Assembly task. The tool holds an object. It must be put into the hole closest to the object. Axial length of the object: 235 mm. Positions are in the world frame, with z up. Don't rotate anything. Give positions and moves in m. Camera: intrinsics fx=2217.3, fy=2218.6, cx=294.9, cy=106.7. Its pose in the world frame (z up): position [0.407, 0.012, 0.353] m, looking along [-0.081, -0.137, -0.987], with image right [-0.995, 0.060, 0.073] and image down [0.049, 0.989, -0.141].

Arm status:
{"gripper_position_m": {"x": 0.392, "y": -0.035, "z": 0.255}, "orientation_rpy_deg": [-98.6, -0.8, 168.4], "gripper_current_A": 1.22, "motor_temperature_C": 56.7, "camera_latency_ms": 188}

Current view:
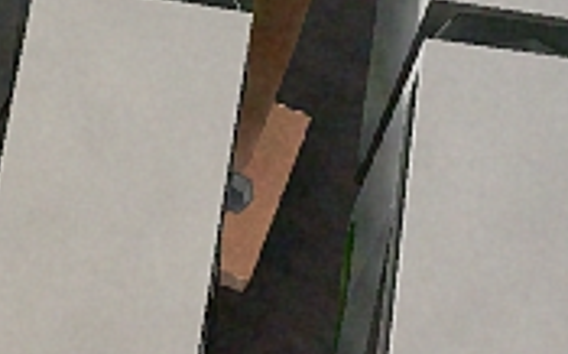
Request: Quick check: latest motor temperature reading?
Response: 56.7 C
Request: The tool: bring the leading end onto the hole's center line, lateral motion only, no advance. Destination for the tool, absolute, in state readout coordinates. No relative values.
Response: {"x": 0.393, "y": -0.030, "z": 0.255}
